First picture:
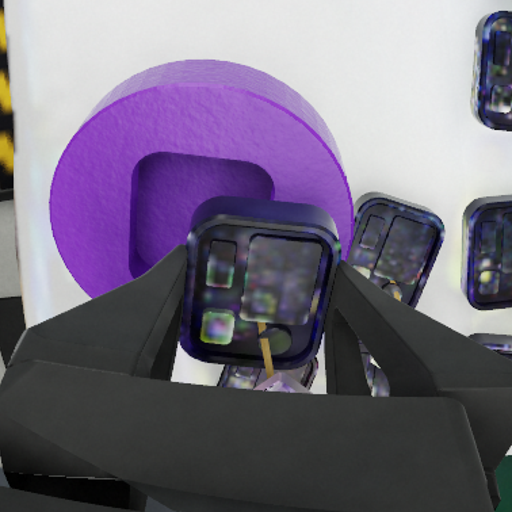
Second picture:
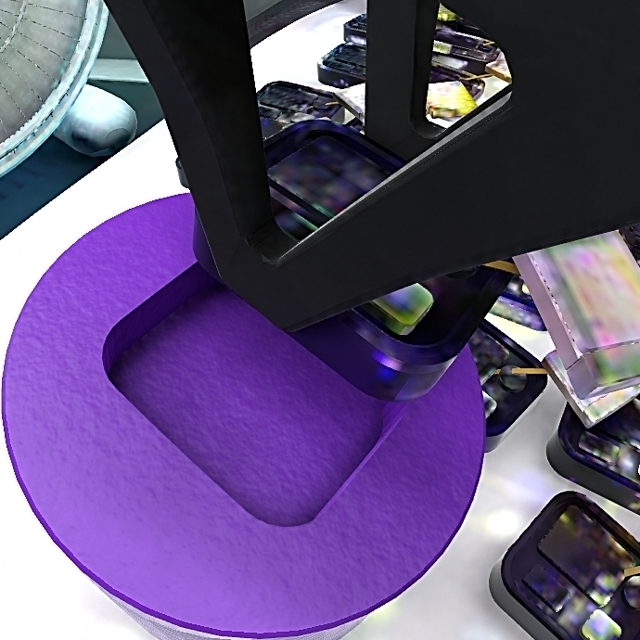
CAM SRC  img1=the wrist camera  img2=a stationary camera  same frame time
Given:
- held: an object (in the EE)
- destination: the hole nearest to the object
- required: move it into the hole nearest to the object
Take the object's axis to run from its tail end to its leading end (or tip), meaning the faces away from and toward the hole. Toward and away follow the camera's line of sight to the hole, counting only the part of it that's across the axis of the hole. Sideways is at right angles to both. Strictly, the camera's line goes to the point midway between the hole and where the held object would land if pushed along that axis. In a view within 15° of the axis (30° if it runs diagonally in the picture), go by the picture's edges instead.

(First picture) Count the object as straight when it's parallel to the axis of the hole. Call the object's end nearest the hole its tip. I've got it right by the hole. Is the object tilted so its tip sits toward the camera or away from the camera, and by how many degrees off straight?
Tip away from the camera, 4°
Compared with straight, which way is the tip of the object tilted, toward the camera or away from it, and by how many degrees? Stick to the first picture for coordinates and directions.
Away from the camera, 4°
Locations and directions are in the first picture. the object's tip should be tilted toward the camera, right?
yes
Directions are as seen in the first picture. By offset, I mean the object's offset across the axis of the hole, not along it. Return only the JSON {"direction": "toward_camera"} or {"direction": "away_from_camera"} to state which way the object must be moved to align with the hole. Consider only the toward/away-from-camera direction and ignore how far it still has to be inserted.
{"direction": "toward_camera"}
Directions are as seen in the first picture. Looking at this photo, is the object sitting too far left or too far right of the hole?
It's sitting too far right.
